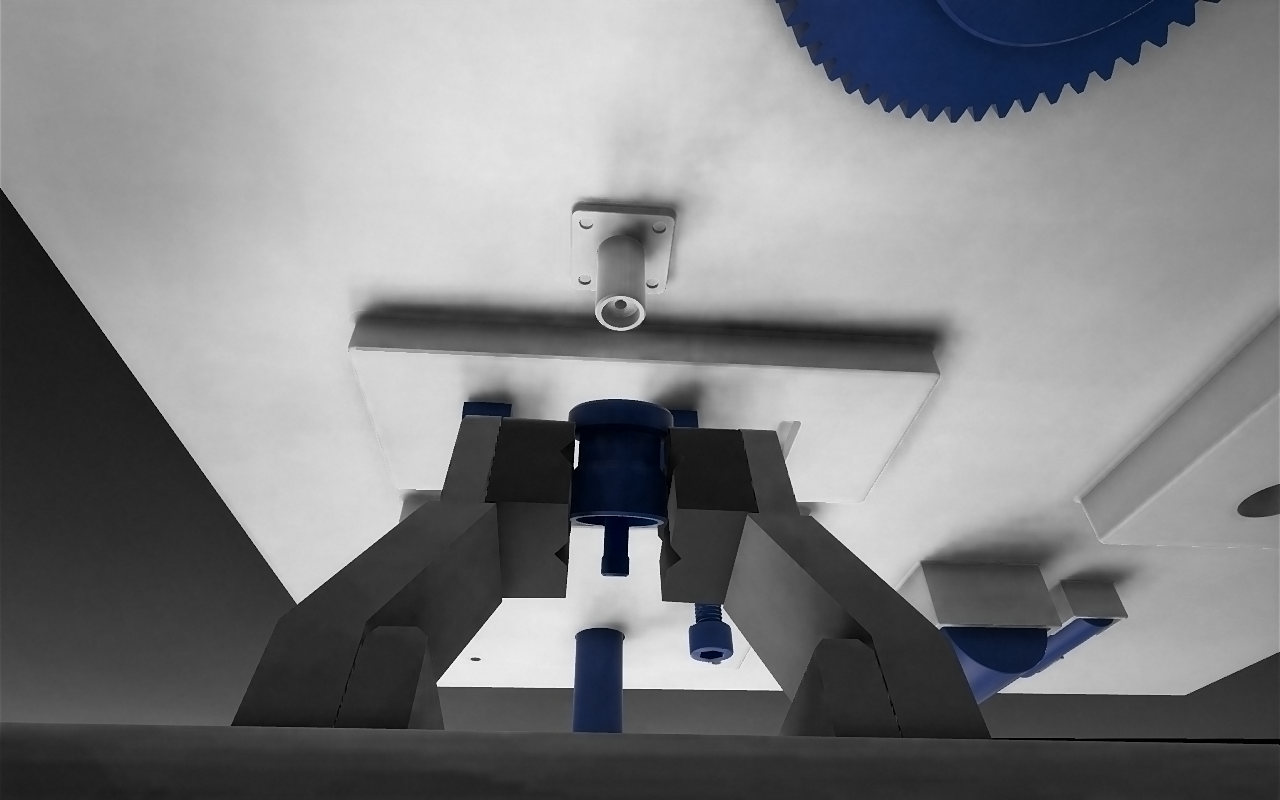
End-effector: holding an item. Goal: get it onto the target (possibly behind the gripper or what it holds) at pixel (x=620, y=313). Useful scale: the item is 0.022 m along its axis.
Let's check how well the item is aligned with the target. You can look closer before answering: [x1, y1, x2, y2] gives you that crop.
[360, 180, 820, 640]
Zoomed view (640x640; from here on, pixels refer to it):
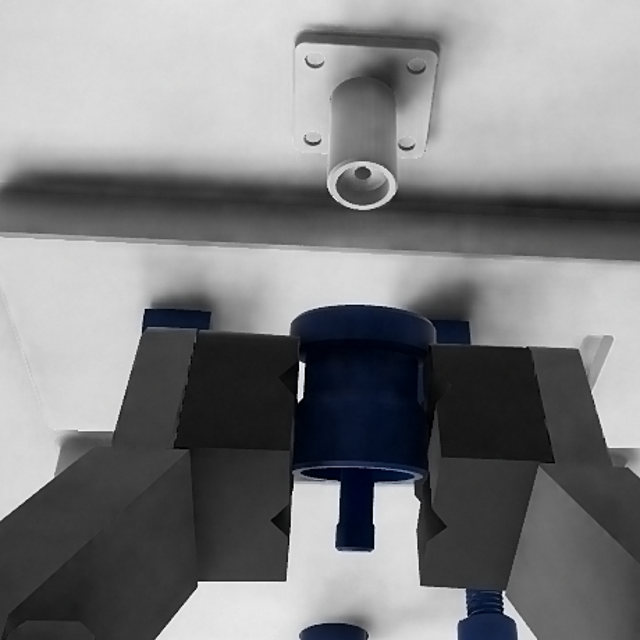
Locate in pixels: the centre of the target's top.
x=362, y=186
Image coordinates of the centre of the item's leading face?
x=363, y=324
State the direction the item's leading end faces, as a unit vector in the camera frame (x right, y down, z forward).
[0.03, -0.96, 0.29]
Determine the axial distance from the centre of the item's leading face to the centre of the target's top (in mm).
22.4
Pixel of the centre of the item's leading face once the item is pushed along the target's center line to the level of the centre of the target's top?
x=363, y=172
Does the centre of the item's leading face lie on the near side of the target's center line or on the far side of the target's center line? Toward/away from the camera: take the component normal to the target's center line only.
near side
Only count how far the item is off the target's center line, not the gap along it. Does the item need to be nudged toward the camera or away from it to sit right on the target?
Away from it
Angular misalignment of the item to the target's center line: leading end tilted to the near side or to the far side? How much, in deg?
22.8° to the near side
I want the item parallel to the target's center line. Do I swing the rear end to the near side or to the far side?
near side
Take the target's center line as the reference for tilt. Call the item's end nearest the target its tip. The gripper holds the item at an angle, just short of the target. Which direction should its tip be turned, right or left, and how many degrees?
Left, 1.9 degrees
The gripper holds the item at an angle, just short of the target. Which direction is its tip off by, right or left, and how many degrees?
Right, 1.9 degrees
